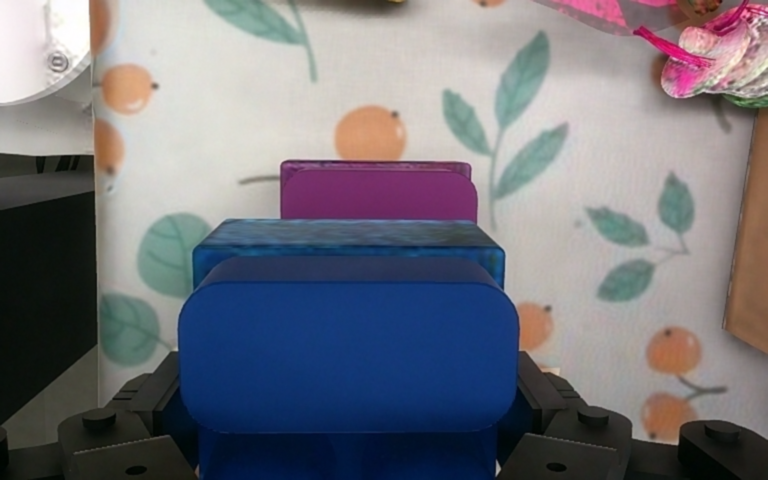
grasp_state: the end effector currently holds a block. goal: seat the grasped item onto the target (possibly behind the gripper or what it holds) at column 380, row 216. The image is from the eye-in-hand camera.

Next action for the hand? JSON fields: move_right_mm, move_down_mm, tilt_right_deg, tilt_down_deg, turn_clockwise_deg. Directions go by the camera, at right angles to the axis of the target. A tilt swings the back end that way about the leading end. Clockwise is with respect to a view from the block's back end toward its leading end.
{"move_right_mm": 9.8, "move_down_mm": -27.9, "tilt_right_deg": 1, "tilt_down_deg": -3, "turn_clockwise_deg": 0}
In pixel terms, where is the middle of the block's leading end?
(349, 341)
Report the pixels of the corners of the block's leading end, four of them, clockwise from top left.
(221, 218), (476, 220), (467, 455), (227, 458)
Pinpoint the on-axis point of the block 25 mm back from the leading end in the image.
(349, 377)
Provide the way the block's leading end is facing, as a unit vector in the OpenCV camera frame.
[-0.05, -0.18, 0.98]
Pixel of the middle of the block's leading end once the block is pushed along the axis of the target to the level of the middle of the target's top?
(347, 308)
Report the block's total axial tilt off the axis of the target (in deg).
3
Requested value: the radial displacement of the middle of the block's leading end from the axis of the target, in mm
29.6
